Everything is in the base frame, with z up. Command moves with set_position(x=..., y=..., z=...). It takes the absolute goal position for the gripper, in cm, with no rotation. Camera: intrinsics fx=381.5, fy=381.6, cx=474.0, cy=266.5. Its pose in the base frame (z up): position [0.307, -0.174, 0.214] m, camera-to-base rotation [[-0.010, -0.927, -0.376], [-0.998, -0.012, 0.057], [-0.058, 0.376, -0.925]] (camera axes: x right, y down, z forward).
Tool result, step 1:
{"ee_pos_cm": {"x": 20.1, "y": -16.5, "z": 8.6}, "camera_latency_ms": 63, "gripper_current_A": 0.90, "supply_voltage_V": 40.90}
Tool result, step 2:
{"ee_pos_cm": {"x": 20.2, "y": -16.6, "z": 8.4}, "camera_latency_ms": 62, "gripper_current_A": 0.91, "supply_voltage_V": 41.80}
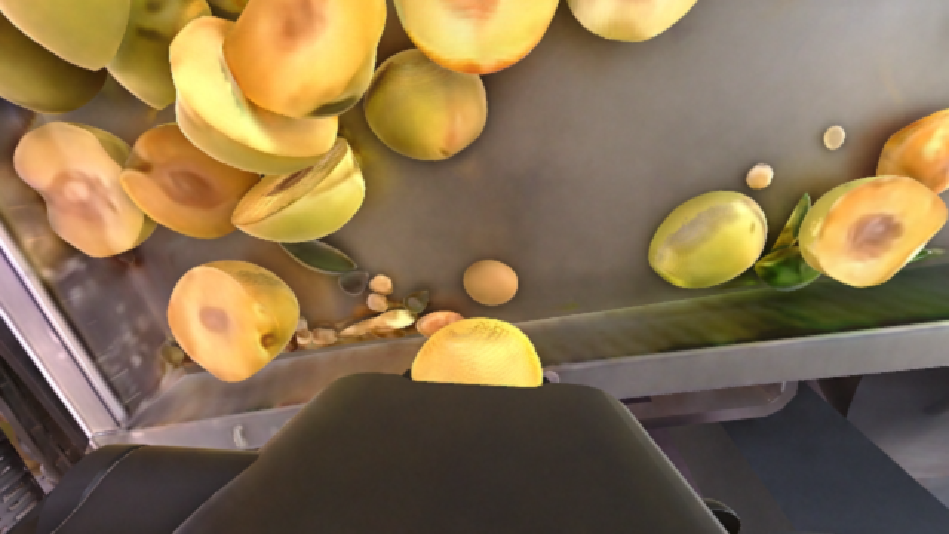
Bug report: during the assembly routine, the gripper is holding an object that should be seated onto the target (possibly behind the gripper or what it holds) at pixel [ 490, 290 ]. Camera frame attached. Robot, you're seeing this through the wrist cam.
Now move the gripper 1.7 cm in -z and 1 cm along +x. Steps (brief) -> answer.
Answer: Now at {"x": 20.2, "y": -16.6, "z": 8.4}
Move by {"x": 1.0, "y": 0.0, "z": -1.7}
x: 20.2 + 1.0 = 21.2
y: -16.6 + 0.0 = -16.6
z: 8.4 - 1.7 = 6.7
Answer: set_position(x=21.2, y=-16.6, z=6.7)
